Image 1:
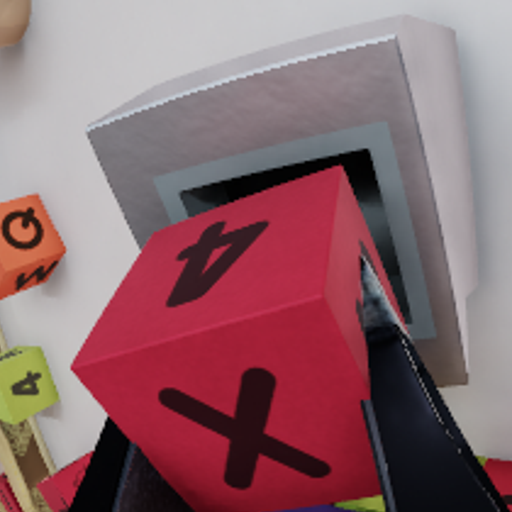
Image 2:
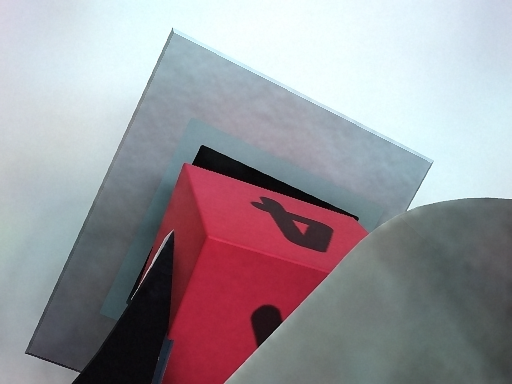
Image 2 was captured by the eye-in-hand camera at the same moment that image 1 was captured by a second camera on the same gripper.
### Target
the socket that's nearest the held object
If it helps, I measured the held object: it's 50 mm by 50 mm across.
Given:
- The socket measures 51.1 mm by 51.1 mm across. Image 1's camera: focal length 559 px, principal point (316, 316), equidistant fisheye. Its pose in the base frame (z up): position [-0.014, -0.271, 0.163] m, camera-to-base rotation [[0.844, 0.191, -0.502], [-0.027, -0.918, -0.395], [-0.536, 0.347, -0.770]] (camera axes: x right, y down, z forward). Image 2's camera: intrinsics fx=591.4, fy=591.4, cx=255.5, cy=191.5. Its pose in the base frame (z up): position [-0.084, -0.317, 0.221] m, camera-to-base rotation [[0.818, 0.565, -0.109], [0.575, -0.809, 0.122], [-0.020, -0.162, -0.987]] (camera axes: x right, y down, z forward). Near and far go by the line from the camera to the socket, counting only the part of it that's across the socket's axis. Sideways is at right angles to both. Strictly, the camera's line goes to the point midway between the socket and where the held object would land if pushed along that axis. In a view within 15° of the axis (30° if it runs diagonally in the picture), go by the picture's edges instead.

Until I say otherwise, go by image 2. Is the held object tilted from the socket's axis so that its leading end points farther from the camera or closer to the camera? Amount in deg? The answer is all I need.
Closer, 5°

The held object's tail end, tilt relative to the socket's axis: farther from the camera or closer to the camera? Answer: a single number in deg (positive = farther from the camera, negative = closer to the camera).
5

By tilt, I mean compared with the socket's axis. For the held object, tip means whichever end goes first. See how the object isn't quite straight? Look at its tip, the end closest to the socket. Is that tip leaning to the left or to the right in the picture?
Left

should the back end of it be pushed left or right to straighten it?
left

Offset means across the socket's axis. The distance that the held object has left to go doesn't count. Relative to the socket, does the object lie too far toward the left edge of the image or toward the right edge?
It lies too far toward the left edge.

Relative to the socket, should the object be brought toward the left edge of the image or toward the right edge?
It should be brought toward the right edge.
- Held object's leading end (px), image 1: (284, 282)
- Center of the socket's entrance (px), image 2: (243, 260)
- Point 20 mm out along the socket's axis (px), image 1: (280, 302)
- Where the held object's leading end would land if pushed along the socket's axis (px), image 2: (235, 261)

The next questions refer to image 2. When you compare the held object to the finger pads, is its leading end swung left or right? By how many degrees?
0°
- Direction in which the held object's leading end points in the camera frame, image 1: [0.09, -0.61, 0.79]
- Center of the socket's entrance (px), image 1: (298, 258)

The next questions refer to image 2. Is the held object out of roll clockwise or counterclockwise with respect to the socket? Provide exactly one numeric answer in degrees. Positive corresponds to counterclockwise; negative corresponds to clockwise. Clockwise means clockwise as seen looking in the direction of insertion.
5

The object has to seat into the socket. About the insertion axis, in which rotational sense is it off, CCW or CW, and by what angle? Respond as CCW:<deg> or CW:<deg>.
CCW:5
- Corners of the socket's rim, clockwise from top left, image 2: (201, 144), (359, 217), (281, 363), (125, 303)
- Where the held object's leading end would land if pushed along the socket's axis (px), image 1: (292, 263)
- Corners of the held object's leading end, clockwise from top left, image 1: (153, 231), (341, 163), (409, 332), (241, 373)
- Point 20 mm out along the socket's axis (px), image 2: (252, 287)
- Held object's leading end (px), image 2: (239, 273)
